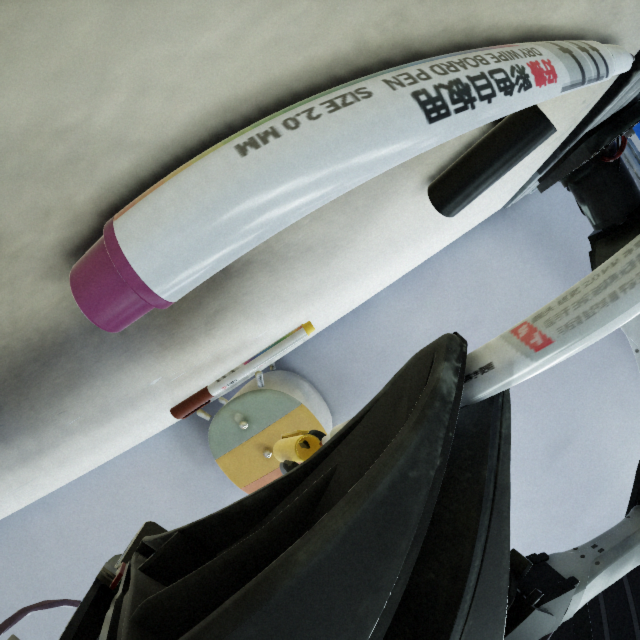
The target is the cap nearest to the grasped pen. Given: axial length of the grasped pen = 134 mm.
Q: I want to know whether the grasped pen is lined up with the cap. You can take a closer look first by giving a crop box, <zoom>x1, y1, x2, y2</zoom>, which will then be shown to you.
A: <zoom>270, 400, 370, 500</zoom>
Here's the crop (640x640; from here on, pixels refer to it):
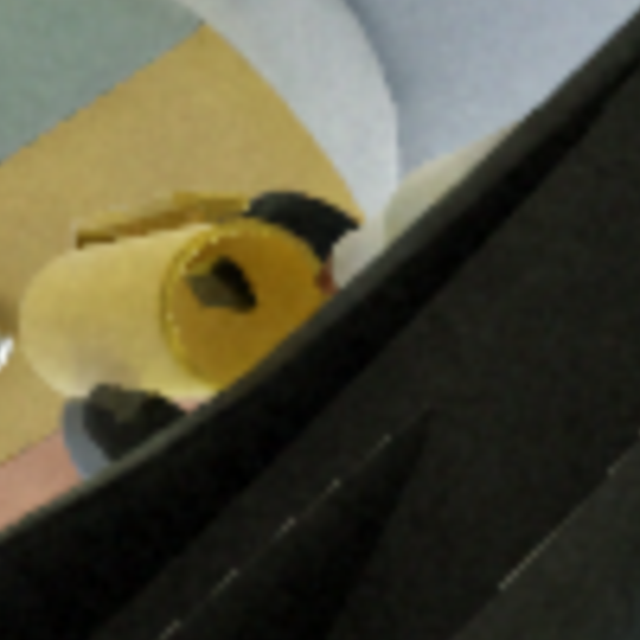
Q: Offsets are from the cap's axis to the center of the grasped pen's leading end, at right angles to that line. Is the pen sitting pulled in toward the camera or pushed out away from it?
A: Pushed out away from the camera, 3 mm.
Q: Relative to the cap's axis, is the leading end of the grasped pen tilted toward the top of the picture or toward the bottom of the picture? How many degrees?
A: Can't tell exactly from this view: probably between 47 deg up and 13 deg down. I'd look again from closer, or from another side.
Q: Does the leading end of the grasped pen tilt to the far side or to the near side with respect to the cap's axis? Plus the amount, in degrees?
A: Unclear from this view: probably between 41 deg to the near side and 19 deg to the far side. I'd look again from closer, or from another side.
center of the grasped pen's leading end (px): (323, 283)
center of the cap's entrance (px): (247, 308)
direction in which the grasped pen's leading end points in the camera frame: [-0.49, 0.49, 0.72]
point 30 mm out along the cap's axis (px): (440, 282)
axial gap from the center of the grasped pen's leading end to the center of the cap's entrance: 7 mm
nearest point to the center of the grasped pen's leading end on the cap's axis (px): (282, 304)
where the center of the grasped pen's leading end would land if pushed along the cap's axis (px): (287, 288)
